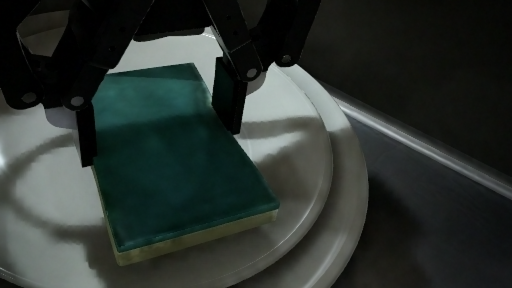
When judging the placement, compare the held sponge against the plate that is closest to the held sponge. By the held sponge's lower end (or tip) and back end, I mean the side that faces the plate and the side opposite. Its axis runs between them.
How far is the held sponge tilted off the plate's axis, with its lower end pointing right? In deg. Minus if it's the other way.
2
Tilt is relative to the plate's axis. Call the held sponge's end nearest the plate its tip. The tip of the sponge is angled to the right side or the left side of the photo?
It is angled to the right side.
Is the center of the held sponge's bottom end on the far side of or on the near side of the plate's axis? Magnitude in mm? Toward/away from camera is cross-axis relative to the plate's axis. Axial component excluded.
near side, 27 mm
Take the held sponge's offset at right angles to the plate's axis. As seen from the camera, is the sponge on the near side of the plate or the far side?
near
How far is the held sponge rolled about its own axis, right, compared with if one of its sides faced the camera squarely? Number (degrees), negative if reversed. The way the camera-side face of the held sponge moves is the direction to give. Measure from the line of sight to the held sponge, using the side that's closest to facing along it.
19
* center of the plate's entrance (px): [141, 124]
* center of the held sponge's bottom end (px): [162, 156]
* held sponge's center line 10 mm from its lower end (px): [162, 141]
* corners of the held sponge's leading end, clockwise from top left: [62, 100], [192, 78], [277, 220], [118, 268]
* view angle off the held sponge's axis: 45 degrees
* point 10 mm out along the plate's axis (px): [141, 111]
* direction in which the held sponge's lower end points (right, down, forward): [-0.14, 0.72, 0.68]
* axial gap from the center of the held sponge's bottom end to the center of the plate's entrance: 4 mm
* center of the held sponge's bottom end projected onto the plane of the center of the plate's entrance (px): [161, 160]
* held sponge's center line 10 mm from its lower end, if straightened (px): [163, 141]
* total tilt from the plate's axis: 2 degrees
